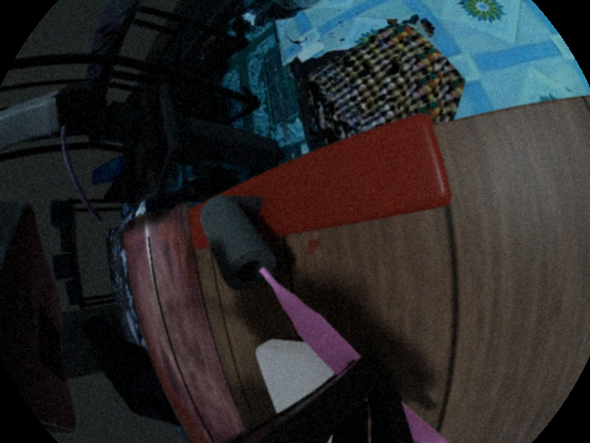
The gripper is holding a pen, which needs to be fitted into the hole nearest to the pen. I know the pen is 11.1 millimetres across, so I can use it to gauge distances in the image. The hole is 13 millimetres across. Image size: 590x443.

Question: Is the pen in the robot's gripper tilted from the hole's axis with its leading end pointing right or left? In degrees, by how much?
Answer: left, 7°

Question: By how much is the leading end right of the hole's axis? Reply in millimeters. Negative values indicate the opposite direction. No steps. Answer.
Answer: 4.5

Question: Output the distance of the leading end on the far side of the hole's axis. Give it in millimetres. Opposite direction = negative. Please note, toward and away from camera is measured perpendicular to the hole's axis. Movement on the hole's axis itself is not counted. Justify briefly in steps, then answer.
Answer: Leading end at (262, 269), hole at (251, 271)
Gap along the axis ≈ 4.3 mm
Pushed straight in, it lands at (257, 262)
Its miss has a component of 4.5 px toward the camera
Scale that way ≈ 1.44 px/mm
Offset = 4.5 / 1.44 = 3.1 mm
So: -3.1

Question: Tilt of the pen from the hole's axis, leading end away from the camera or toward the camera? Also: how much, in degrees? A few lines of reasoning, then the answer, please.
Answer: If it were straight, the pen would be seen about 53° from end-on
It's seen about 67° from end-on
Its rear end leans 67 - 53 = 14° away from the camera, so its leading end points toward the camera
So: toward, 14°
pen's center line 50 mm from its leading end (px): (346, 363)
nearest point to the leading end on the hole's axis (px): (255, 278)
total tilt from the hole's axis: 15°
